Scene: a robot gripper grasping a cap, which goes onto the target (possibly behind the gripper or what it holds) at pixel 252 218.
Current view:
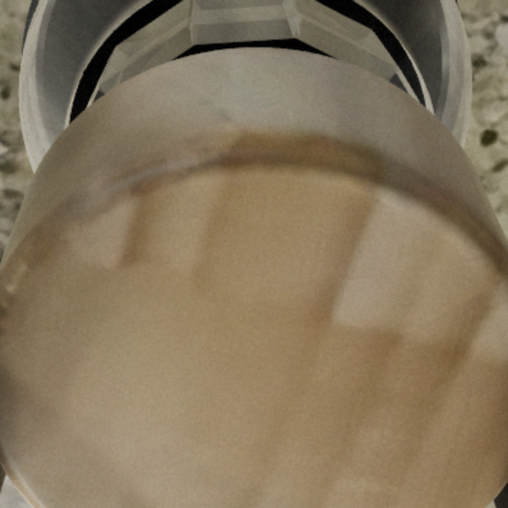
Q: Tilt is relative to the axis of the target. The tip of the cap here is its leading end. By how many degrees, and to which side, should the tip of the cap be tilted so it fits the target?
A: 2° to the left

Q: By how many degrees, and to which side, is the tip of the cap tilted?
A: 2° to the right

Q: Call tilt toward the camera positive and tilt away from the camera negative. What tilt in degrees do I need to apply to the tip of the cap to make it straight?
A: -8°

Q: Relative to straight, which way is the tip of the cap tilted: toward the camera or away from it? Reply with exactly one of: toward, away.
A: toward

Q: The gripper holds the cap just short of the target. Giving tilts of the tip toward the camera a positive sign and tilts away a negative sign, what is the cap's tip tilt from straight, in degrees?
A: +8°

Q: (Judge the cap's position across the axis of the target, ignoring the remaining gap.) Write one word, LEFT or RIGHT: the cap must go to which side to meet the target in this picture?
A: RIGHT

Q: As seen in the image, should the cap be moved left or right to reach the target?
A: Right

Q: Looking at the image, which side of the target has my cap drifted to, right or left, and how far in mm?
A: Left, 0.7 mm

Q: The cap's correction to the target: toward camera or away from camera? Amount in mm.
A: Toward camera, 3.9 mm.
